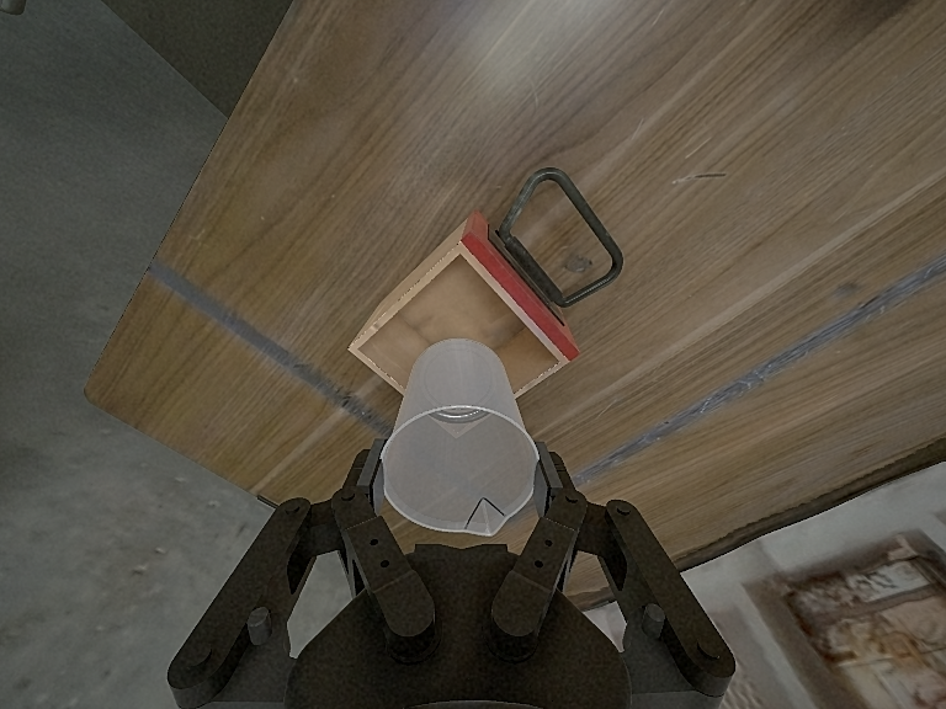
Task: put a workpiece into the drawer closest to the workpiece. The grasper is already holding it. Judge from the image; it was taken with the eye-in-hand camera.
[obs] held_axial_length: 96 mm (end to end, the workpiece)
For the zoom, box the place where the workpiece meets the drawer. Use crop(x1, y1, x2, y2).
crop(210, 220, 580, 590)
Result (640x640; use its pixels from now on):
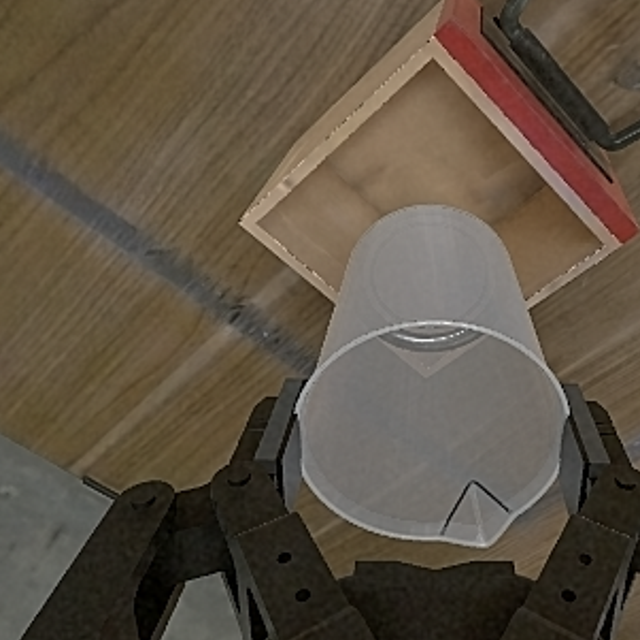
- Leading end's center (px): (429, 275)
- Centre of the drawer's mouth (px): (429, 234)
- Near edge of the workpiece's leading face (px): (439, 208)
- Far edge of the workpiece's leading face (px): (421, 336)
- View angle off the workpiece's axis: 28°
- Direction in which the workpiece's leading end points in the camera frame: [-0.05, -0.40, 0.91]
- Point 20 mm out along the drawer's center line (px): (425, 261)
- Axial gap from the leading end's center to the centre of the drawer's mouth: 7.1 mm
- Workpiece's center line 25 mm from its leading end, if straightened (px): (424, 312)
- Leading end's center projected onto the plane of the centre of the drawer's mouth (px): (431, 266)
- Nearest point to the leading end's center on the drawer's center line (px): (428, 243)

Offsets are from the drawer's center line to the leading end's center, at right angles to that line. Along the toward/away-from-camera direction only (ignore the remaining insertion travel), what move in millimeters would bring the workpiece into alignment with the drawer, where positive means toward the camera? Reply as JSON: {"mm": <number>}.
{"mm": 15.1}

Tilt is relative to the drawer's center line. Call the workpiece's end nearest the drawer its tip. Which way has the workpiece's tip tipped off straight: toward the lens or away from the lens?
Away from the lens, by 7°.

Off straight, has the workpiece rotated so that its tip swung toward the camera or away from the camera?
Away from the camera

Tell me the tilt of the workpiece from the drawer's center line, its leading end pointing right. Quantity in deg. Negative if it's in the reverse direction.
-4

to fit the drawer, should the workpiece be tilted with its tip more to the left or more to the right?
right
